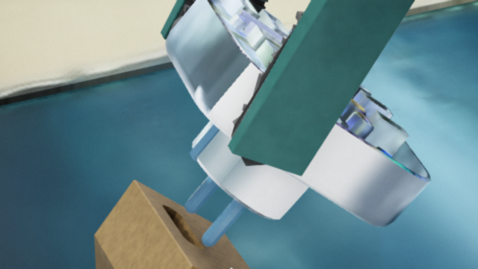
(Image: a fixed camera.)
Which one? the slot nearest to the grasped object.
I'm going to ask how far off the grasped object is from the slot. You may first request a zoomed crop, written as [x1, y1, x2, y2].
[100, 89, 280, 269]
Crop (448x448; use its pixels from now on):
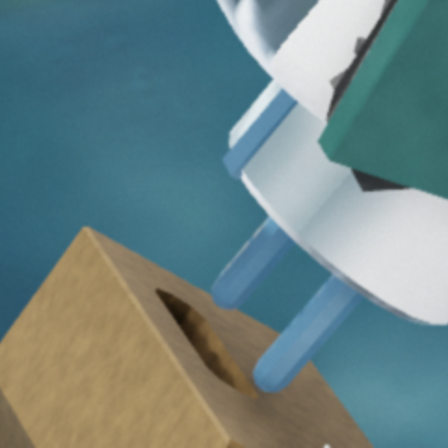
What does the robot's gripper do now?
Tilt the grasped object's rear end 4.5° to the left and 4.1° away from the viewer, pivoting on its leading end. Move the grasped object 4 mm to the left and 7 mm away from the viewer. Then push it straight in.
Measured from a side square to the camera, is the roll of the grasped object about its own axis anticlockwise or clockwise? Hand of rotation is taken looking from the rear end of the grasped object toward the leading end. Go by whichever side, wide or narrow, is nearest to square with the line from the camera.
Anticlockwise
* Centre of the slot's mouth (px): (206, 342)
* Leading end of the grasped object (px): (239, 344)
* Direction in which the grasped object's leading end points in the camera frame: [-0.63, 0.74, 0.22]
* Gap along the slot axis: 4 mm
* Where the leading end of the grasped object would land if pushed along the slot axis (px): (221, 369)
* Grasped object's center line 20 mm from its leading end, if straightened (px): (332, 216)
